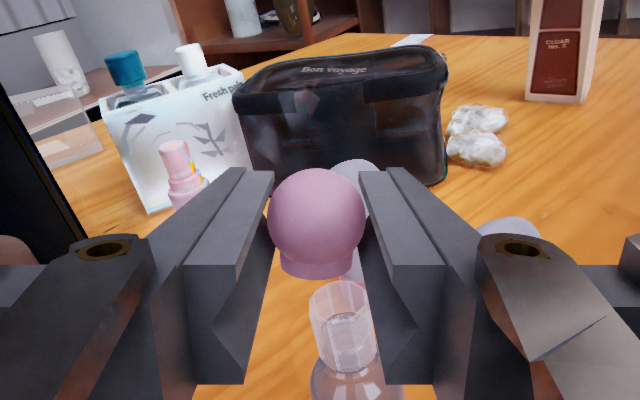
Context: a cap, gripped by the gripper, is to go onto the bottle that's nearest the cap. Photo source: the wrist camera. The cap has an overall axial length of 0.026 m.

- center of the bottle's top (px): x=338, y=300
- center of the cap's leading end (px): x=316, y=262
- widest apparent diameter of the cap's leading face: 72 px
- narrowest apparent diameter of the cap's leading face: 34 px
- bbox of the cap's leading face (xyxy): [280, 247, 352, 281]
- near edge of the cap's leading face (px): x=321, y=281
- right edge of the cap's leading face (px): x=351, y=261
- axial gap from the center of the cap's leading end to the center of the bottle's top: 16.3 mm
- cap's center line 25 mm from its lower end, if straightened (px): x=297, y=182
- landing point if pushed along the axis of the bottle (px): x=326, y=305

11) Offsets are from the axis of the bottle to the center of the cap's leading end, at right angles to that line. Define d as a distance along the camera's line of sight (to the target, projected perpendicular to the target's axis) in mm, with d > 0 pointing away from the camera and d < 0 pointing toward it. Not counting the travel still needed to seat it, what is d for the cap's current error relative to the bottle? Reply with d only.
-1.1

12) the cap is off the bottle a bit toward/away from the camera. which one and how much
toward, 1.1 mm

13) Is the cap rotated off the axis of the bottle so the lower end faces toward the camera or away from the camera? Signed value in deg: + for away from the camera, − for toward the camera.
-11

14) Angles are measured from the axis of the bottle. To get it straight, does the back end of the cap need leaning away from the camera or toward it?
Toward the camera
